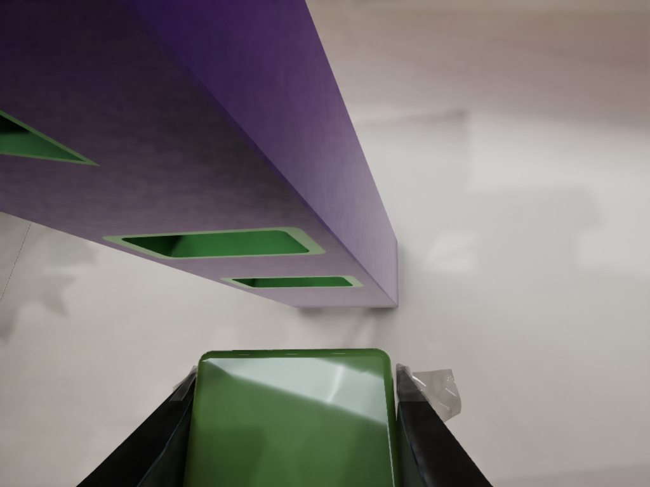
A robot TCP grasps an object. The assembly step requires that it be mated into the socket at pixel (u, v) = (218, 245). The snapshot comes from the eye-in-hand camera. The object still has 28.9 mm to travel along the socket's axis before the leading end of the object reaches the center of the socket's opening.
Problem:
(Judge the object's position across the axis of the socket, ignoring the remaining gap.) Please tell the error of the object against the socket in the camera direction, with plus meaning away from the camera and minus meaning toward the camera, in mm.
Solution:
-7.1 mm
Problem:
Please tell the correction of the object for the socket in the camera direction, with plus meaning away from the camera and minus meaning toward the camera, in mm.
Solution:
+7.1 mm
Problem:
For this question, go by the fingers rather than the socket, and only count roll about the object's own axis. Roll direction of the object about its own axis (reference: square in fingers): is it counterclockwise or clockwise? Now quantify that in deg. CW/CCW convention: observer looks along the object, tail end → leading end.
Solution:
Clockwise, 2.0 degrees
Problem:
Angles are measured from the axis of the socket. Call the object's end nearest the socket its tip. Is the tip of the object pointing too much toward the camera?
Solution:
No
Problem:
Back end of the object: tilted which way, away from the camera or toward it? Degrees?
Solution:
Toward the camera, 12.8°
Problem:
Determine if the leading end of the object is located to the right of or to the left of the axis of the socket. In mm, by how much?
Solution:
Right, 22.0 mm
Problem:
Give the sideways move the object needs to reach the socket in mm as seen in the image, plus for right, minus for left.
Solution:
-22.0 mm
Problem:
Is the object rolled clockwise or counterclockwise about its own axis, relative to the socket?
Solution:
Clockwise
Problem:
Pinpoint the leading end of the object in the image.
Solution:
[297, 357]
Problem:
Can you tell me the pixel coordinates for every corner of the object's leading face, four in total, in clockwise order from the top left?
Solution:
[199, 348], [389, 346], [379, 364], [220, 366]
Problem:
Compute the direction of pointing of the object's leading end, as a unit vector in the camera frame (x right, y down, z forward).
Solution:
[-0.01, -0.89, 0.45]
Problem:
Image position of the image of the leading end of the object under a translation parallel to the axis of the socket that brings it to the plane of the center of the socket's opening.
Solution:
[301, 244]
